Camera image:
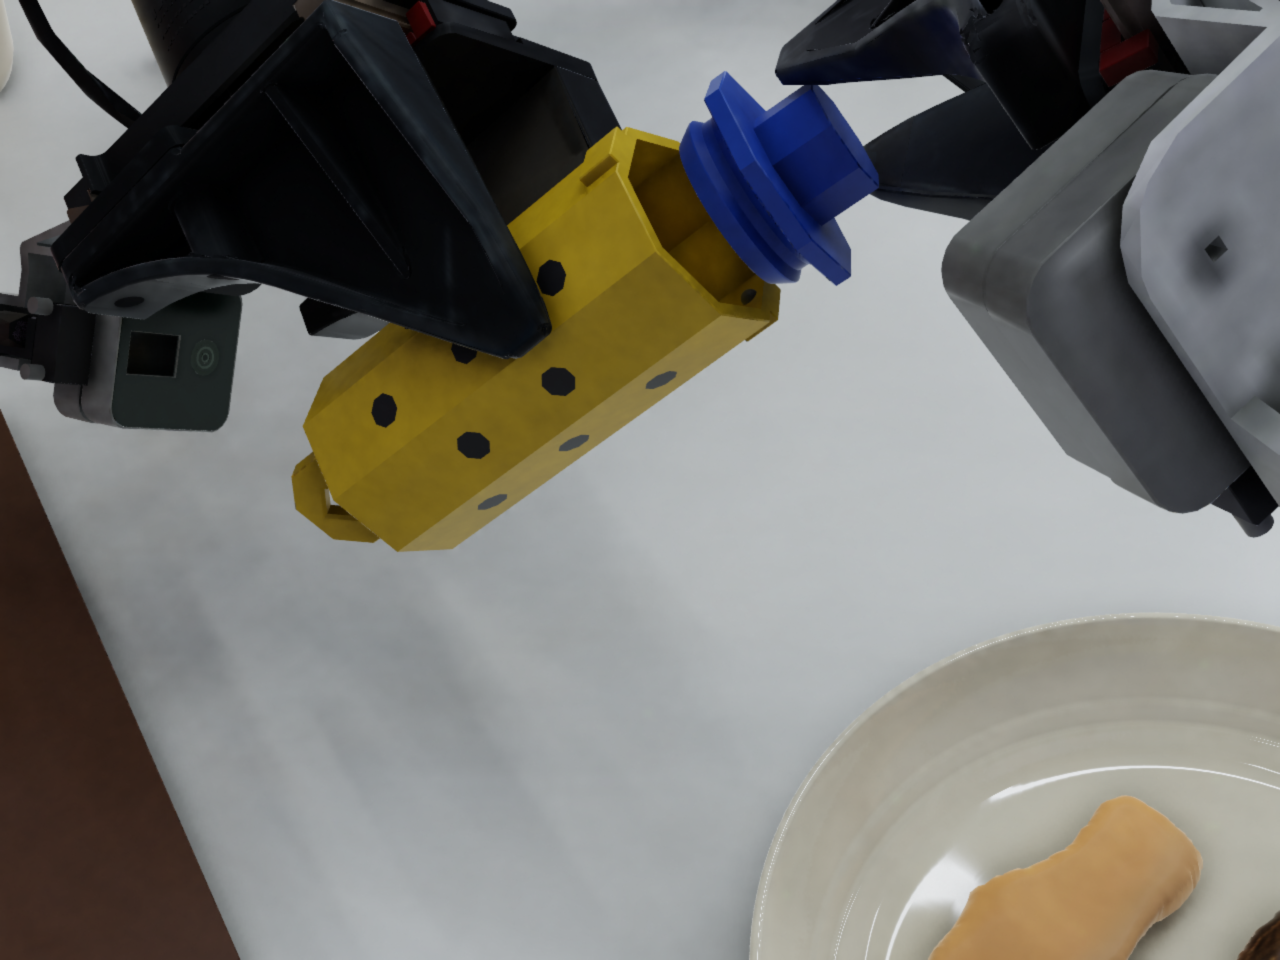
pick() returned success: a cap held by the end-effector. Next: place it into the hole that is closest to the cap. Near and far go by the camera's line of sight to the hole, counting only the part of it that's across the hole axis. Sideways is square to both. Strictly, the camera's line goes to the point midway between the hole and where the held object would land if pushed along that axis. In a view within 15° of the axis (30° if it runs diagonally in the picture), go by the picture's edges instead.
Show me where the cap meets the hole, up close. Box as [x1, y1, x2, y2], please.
[600, 0, 950, 350]
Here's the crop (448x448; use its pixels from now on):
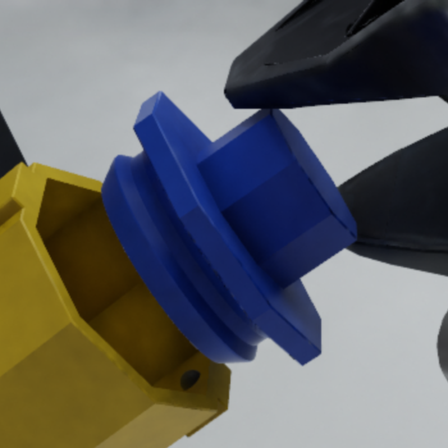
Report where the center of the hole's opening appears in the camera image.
[127, 286]
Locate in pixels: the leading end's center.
[163, 273]
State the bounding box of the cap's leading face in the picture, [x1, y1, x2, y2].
[97, 179, 227, 368]
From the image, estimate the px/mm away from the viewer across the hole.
2.4
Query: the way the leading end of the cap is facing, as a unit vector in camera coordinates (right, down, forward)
[-0.80, 0.51, 0.31]
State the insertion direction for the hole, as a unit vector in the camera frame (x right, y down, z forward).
[-0.72, 0.50, 0.49]
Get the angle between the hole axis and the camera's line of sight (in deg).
67°
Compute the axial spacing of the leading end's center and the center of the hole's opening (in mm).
6 mm
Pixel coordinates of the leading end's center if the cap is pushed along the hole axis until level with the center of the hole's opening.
[135, 294]
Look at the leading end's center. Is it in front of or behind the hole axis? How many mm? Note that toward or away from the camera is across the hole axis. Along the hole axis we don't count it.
behind, 1 mm
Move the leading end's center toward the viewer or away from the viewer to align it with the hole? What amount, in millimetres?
toward, 1 mm
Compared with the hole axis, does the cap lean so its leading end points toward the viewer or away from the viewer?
toward
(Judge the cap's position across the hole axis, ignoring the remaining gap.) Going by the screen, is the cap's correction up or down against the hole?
The correction is up on the screen.
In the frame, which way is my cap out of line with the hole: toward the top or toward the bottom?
bottom
